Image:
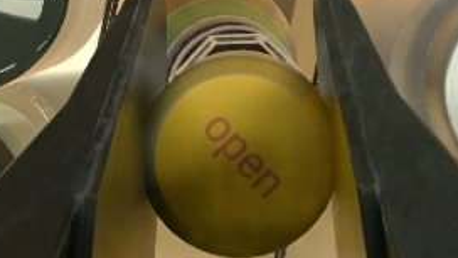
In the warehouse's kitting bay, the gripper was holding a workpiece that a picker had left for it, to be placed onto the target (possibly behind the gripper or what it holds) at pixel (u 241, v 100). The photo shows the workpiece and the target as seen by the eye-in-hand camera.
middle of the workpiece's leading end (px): (240, 142)
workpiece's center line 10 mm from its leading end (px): (239, 155)
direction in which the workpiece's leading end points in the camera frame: [0.02, 0.02, 1.00]

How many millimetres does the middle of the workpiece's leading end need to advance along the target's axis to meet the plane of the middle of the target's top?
Hard to tell from nearly end-on: roughly 12 to 28 mm. A side view would help.
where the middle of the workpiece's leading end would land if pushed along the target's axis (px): (232, 129)
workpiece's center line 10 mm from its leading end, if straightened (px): (247, 154)

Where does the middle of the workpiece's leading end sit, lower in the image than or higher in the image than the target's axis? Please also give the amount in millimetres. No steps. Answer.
lower, 6 mm

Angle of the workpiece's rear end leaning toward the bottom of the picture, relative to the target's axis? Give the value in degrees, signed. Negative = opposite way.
1

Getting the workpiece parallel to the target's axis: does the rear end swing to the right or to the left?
right

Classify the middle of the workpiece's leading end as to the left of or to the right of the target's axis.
left
